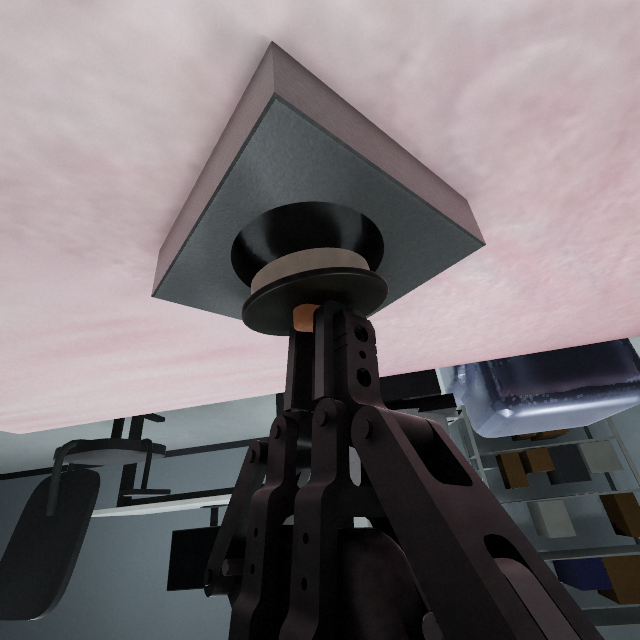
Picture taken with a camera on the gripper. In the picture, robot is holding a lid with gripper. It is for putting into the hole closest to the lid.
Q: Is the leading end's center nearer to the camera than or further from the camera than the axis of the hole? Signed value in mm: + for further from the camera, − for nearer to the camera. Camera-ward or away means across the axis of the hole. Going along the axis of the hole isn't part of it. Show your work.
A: Leading end at (310, 280), hole at (308, 261)
Gap along the axis ≈ 4.5 mm
Pushed straight in, it lands at (309, 271)
Its miss has a component of 10.6 px further from the camera
Scale that way ≈ 1.52 px/mm
Offset = 10.6 / 1.52 = 7.0 mm
Final answer: 7.0
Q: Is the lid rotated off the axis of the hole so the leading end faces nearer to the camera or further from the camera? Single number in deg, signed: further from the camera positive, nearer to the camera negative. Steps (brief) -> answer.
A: If it were straight, the lid would be seen about 54° from end-on
It's seen about 63° from end-on
Its rear end leans 63 - 54 = 9° further from the camera, so its leading end points nearer to the camera
Final answer: -9
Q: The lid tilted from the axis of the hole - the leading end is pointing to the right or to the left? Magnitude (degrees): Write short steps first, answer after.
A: Leading end at (310, 280)
10 mm back along its center line: (314, 302)
If it were straight, that would be at (312, 300)
The difference has a component of 2.4 px to the right
At about 2.49 px/mm, that's 2.4 / 2.49 = 1.0 mm
Its rear end leans asin(1.0 / 10) = 6° that way, so its leading end points to the left
Final answer: 6 deg left
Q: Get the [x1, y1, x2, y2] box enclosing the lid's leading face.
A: [250, 246, 368, 305]
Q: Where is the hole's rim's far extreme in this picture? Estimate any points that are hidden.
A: (312, 301)
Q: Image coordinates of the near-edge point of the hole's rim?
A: (303, 201)
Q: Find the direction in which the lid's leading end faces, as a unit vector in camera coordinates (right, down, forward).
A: [-0.19, -0.92, 0.35]
